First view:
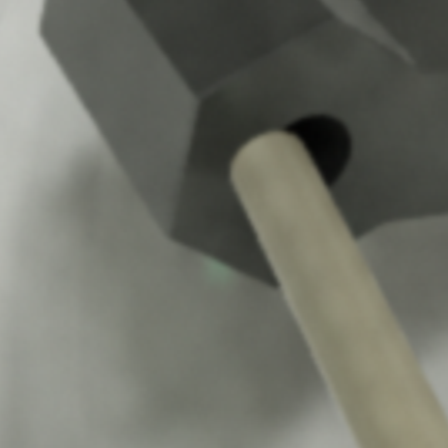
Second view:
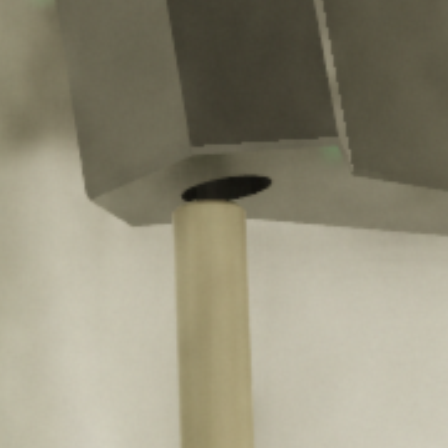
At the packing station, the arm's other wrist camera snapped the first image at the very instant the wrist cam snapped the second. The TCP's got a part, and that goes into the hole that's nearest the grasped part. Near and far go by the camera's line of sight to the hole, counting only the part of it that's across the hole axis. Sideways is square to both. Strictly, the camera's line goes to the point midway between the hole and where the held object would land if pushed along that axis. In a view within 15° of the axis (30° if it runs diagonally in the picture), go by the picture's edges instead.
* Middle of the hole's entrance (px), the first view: [306, 159]
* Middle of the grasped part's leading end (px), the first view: [266, 158]
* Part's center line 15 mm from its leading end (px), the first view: [342, 314]
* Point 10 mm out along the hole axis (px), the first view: [370, 242]
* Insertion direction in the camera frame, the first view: [-0.44, -0.38, 0.82]
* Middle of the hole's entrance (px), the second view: [226, 189]
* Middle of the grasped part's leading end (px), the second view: [208, 206]
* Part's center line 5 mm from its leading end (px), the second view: [210, 272]
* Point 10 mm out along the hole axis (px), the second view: [247, 311]
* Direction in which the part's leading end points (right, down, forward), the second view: [-0.04, -0.99, 0.11]
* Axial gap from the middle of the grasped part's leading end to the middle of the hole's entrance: 2 mm
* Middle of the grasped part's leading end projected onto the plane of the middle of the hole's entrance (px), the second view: [203, 176]
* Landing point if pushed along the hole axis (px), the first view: [252, 139]

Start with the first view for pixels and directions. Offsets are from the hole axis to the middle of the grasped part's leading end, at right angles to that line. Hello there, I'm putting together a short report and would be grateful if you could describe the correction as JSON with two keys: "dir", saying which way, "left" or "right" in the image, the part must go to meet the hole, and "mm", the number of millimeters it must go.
{"dir": "right", "mm": 2}

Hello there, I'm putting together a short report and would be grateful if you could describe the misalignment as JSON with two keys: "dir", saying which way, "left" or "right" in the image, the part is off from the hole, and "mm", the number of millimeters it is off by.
{"dir": "left", "mm": 2}

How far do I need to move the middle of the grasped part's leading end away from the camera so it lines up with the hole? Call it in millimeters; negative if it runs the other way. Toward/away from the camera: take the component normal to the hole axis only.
5

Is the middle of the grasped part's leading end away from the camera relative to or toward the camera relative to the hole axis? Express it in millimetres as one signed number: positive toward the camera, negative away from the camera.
5

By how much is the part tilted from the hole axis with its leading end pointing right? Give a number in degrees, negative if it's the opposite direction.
7
